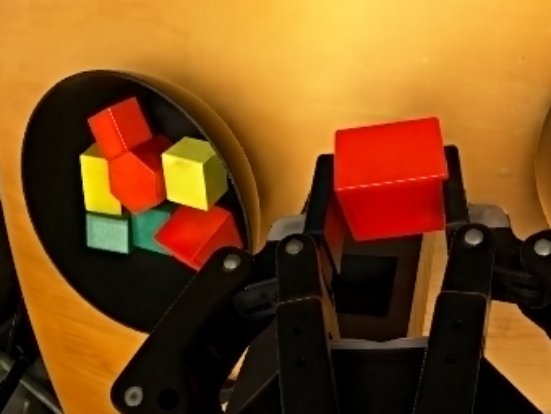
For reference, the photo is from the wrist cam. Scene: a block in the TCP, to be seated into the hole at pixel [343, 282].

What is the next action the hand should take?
Tilt the block's back end 3° right and 13° away from the camera, pivoting on its leading end. Roll it 12° clockwise, as seen from its back end. Shift the block 29 mm left and 4 mm toward the camera. Then push it straight in.

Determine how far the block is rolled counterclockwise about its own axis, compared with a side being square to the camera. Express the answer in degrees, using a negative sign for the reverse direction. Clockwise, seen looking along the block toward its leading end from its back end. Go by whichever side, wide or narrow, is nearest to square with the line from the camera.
-6

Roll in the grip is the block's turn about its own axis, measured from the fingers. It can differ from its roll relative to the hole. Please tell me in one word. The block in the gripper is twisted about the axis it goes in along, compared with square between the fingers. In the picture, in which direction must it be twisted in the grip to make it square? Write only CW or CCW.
CW

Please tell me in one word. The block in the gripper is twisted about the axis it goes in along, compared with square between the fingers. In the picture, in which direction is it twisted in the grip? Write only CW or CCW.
CCW
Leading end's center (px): (400, 207)
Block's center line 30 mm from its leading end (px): (390, 160)
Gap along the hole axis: 31 mm
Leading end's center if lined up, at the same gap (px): (326, 233)
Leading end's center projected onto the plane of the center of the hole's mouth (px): (409, 258)
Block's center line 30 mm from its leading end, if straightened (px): (389, 146)
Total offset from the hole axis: 29 mm
